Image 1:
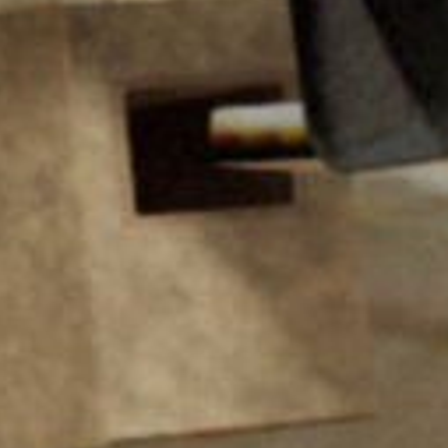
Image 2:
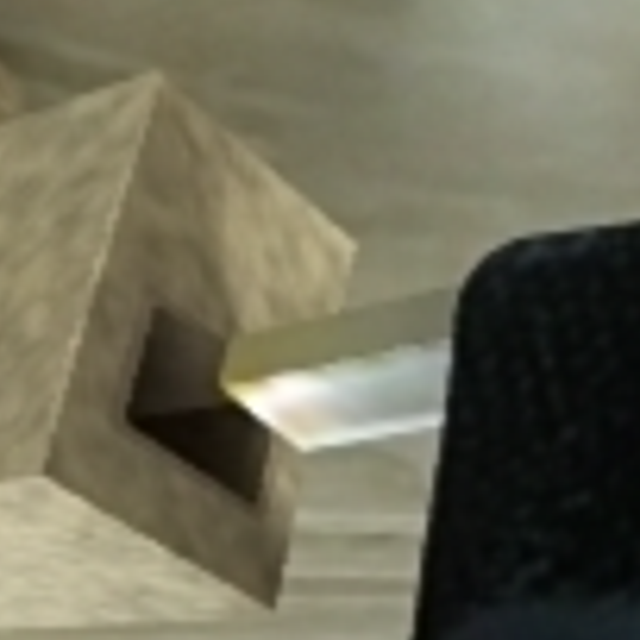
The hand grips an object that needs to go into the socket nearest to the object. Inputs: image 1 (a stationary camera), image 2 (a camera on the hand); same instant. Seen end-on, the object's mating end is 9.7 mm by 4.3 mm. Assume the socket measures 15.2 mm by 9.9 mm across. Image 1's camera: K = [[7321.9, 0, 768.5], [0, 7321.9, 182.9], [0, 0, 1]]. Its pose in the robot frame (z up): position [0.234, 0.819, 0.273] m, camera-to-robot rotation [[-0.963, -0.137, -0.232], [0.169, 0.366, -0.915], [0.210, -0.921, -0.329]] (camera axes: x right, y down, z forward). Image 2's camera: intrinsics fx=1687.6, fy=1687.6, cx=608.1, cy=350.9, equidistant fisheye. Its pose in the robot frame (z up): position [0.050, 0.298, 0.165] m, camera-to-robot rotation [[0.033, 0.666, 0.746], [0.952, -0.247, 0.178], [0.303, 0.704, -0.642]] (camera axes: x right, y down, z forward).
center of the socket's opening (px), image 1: (209, 147)
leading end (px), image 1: (254, 140)
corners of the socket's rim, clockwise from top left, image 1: (122, 89), (282, 79), (295, 204), (135, 216)
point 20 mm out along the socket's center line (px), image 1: (361, 120)
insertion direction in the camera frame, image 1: [-0.63, 0.10, 0.77]
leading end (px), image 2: (262, 397)
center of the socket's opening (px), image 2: (206, 407)
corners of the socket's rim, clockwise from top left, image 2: (155, 302), (282, 394), (256, 507), (122, 421)
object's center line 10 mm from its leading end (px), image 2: (372, 373)
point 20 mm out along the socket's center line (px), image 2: (419, 373)
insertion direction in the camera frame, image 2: [-0.87, 0.13, 0.48]
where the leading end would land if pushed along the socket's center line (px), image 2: (205, 406)
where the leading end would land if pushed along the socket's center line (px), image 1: (211, 147)
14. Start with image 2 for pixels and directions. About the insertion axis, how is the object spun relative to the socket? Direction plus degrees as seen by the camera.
CW 6°
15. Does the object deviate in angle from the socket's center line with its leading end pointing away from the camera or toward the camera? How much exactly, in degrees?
toward, 3 deg
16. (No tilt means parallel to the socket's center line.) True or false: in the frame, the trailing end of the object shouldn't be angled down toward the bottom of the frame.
False
